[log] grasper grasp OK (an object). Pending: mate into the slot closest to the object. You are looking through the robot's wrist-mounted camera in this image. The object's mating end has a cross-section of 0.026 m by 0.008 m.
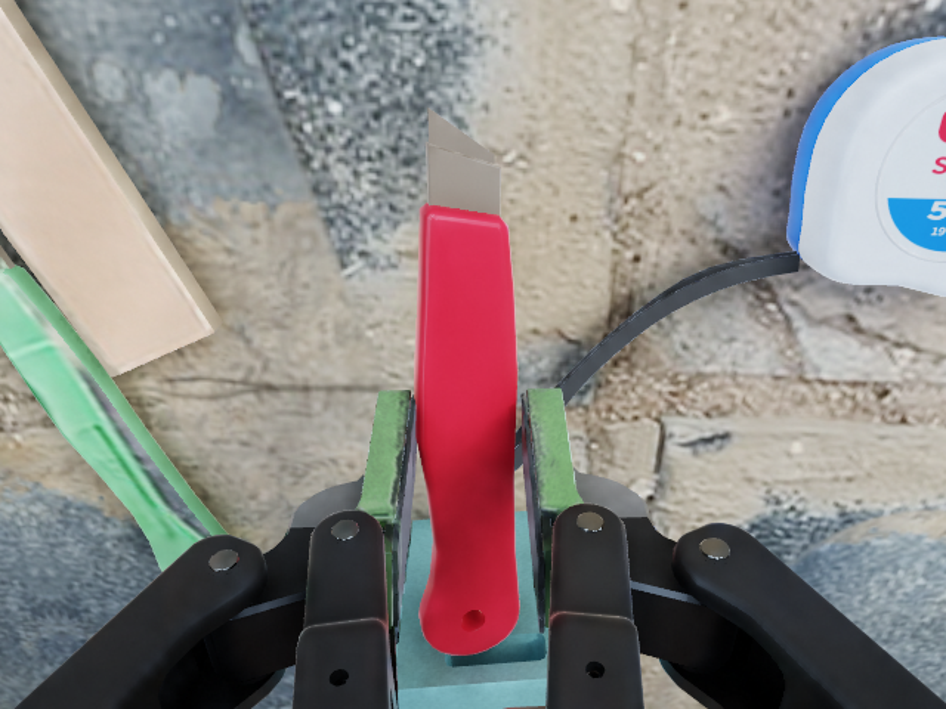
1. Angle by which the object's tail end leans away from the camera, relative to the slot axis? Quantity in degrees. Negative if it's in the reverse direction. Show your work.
Leading end at [470, 645]
50 mm back along its center line: [466, 500]
If it were straight, that would be at [446, 494]
The difference has a component of 8.8 px toward the camera
At about 2.56 px/mm, that's 8.8 / 2.56 = 3.4 mm
Its tail end leans asin(3.4 / 50) = 4° that way, so its leading end points away from the camera
Final answer: -4
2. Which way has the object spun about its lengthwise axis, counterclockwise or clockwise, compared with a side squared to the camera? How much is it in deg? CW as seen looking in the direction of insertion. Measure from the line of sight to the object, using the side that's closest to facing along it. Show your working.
Across its leading end, its midline runs from [448, 650] to [491, 641]
Square to the camera, that would run from [447, 646] to [492, 644]
So it's rolled about 12° counterclockwise
Final answer: Counterclockwise, 12°
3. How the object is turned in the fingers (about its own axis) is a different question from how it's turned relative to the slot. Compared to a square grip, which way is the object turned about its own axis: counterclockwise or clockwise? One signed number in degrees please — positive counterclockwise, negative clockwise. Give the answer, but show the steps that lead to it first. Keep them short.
Across its leading end, its midline runs from [448, 650] to [491, 641]
Square in the fingers, that would run from [447, 646] to [492, 645]
So it's rolled about 13° counterclockwise
Final answer: 13
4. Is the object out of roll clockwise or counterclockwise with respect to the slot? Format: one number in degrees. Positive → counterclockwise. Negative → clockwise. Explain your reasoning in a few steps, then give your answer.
Across its leading end, its midline runs from [448, 650] to [491, 641]
Matched to the slot, that would run from [448, 645] to [492, 645]
So it's rolled about 13° counterclockwise
Final answer: 13
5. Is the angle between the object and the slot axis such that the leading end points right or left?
Left
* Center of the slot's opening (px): [495, 649]
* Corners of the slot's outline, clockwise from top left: [445, 640], [544, 632], [547, 659], [444, 667]
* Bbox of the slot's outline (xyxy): [444, 632, 547, 667]
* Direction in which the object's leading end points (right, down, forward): [0.02, 0.87, 0.49]
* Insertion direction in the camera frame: [0.11, 0.89, 0.43]
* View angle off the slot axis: 42°
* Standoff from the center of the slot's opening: 2.9 mm
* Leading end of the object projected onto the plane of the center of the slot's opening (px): [471, 653]
